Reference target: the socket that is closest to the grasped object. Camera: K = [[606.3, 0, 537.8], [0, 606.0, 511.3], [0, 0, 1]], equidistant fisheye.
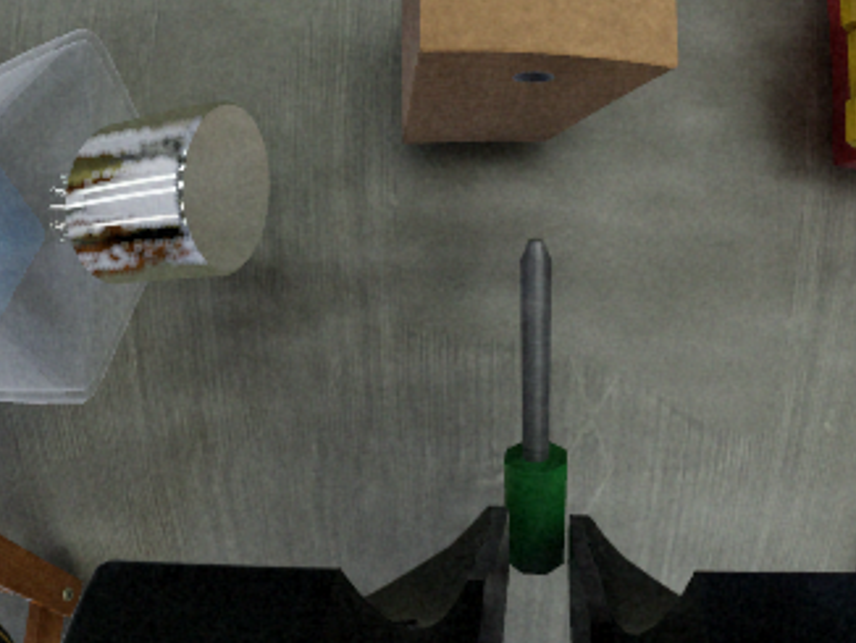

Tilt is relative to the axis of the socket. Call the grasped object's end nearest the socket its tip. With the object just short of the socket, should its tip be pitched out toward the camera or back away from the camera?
Back away from the camera
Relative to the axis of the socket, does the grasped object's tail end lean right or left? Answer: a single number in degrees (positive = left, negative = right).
1
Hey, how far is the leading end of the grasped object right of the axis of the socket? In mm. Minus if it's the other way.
0.0
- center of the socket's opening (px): [533, 77]
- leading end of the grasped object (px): [536, 239]
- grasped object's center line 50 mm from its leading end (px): [535, 462]
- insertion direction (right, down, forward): [-0.01, -0.90, -0.43]
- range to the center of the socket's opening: 12.2 cm
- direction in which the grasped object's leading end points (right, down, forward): [0.00, -0.80, -0.60]
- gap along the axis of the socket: 32.2 mm
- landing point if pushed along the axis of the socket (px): [533, 77]
